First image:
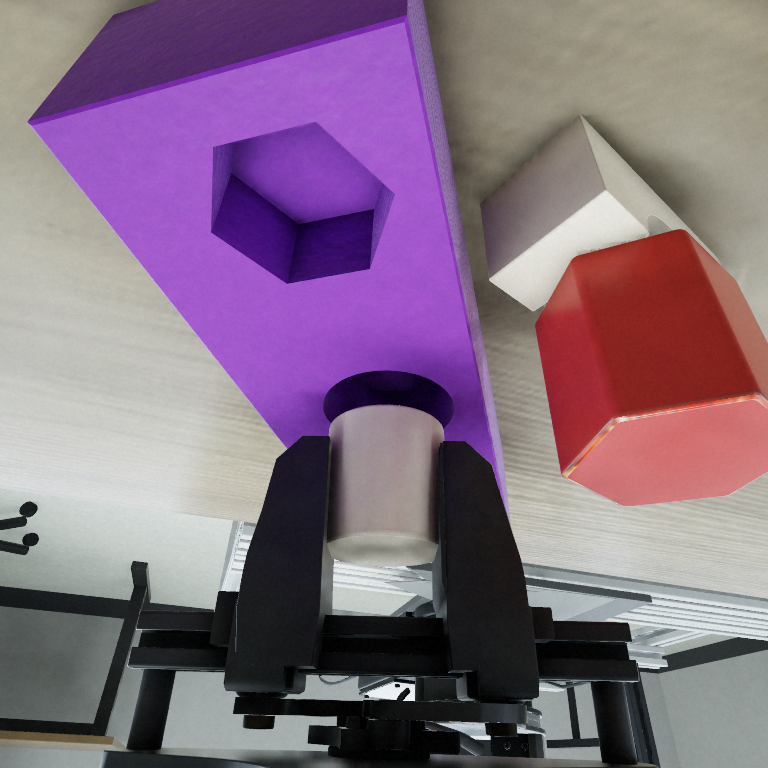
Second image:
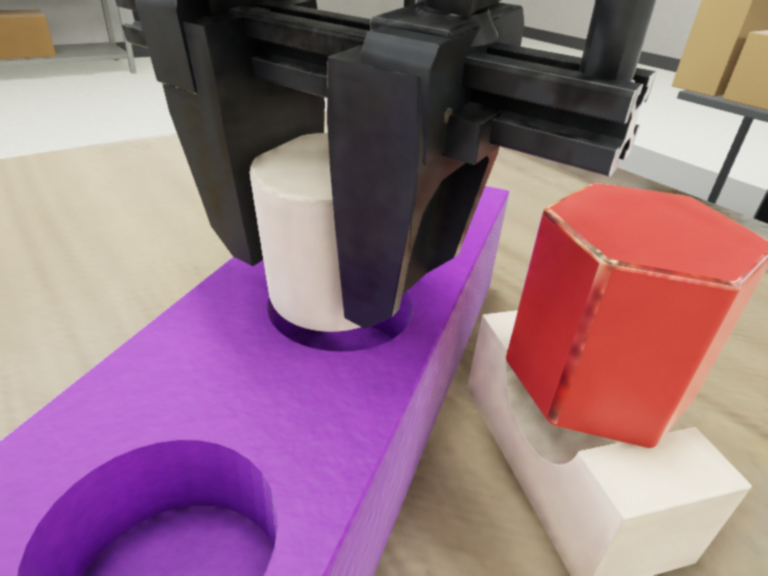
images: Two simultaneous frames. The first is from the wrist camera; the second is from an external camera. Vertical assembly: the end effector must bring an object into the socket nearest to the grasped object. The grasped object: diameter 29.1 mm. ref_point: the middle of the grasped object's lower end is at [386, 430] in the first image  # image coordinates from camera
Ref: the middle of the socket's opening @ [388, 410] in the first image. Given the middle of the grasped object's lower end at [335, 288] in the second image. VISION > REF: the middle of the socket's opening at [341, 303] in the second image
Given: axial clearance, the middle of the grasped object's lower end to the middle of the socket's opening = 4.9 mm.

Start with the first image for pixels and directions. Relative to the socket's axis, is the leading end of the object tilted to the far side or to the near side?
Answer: near side
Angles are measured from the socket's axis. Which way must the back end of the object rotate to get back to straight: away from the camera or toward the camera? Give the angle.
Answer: Toward the camera, 5°
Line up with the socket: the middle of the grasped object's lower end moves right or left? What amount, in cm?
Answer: right, 0.03 cm
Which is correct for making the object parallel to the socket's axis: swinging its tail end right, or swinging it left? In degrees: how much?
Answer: left, 1 degree
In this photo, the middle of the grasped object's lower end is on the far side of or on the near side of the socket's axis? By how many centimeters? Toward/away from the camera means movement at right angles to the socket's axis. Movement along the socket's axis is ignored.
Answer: far side, 0.19 cm
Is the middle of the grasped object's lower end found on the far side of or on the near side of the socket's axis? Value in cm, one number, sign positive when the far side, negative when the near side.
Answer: +0.19
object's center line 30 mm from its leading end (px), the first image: [383, 549]
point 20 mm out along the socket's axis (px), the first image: [386, 481]
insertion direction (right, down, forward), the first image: [0.03, -0.80, 0.59]
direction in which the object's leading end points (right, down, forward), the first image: [0.02, -0.86, 0.52]
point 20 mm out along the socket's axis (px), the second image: [342, 226]
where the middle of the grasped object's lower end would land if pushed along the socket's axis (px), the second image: [334, 306]
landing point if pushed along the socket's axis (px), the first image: [387, 414]
